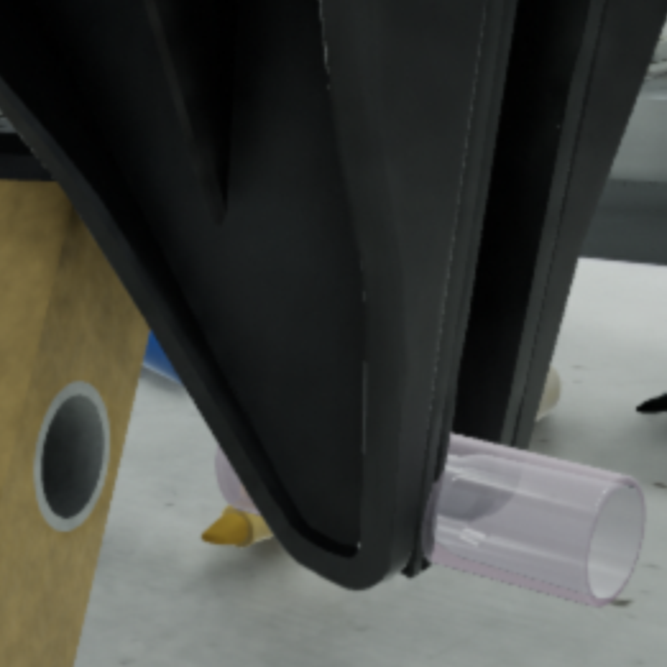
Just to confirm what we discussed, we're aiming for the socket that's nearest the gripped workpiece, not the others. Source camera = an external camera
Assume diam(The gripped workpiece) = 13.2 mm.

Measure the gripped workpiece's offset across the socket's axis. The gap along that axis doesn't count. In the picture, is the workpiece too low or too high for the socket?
It's too high in the picture.

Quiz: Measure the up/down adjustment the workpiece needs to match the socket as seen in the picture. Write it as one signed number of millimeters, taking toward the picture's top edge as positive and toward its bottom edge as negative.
-3 mm

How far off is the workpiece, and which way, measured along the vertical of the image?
3 mm toward the top

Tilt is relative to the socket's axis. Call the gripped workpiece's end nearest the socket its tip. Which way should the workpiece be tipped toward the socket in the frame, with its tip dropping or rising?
dropping

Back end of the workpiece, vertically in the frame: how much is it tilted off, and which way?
6°, down

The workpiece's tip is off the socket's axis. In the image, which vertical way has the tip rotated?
Up

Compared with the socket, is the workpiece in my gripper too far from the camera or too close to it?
It's too far from the camera.

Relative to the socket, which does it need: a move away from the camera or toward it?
toward

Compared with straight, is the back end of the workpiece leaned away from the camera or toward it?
Toward the camera

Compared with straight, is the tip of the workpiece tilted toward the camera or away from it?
The tip is tilted 16° away from the camera.

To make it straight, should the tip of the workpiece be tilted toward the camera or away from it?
The tip should be tilted 16° toward the camera.
